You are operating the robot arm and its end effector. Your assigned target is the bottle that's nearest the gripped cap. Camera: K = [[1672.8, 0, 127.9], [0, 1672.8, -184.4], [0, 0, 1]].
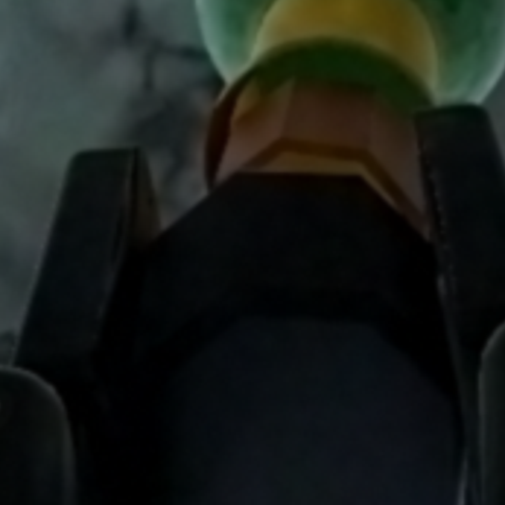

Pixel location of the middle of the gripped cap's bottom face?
(293, 295)

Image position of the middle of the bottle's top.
(313, 242)

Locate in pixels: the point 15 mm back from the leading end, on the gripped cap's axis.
(297, 398)

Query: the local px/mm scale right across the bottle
10.4

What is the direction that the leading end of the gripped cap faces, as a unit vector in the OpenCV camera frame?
[0.07, -0.26, 0.96]

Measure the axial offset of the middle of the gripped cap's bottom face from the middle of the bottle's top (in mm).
18 mm

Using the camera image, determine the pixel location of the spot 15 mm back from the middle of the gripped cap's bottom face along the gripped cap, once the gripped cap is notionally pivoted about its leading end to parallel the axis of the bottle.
(276, 384)

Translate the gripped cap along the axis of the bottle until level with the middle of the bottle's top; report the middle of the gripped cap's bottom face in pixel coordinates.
(308, 210)

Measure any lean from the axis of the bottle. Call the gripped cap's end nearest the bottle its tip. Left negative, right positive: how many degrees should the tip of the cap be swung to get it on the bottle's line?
6.7°

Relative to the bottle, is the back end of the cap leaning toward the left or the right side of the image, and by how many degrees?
Toward the right side, 6.7 degrees

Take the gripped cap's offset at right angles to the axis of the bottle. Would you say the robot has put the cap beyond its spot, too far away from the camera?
No

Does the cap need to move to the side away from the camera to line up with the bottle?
Yes

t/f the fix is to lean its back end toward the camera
true

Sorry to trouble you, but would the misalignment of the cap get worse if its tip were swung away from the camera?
No

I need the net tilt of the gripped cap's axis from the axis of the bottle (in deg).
7.5°
